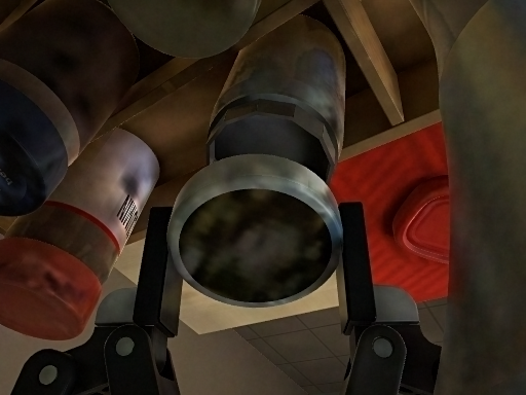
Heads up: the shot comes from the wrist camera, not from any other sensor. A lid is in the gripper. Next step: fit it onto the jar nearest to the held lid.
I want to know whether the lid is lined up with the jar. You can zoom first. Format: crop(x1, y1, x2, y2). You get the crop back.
crop(110, 30, 390, 310)
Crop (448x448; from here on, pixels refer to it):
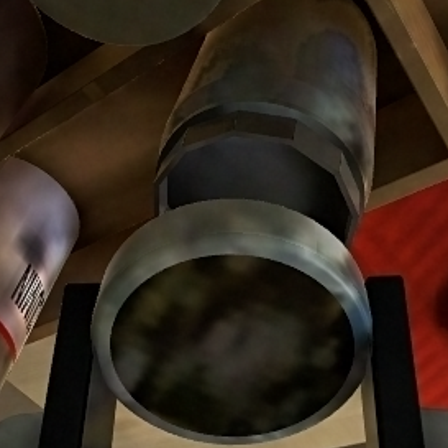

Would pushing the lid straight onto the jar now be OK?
Not yet. Swing the lid's back end 7.4° to the left and 8.7° away from the viewer, pivoting on its leading end. Then guide it straight on.

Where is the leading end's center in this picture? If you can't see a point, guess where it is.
(234, 313)

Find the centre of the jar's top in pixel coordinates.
(253, 220)

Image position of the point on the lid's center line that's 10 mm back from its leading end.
(233, 348)

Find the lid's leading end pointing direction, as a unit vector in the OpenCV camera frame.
[0.00, -0.60, 0.80]

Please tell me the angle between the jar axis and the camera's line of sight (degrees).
40.9°

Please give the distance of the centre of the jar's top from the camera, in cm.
16.0 cm

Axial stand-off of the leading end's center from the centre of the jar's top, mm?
29.2 mm

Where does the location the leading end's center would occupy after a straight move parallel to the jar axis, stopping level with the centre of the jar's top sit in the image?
(254, 221)

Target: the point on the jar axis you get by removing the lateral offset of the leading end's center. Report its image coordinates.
(233, 313)

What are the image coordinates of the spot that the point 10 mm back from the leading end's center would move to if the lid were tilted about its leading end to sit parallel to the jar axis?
(225, 352)
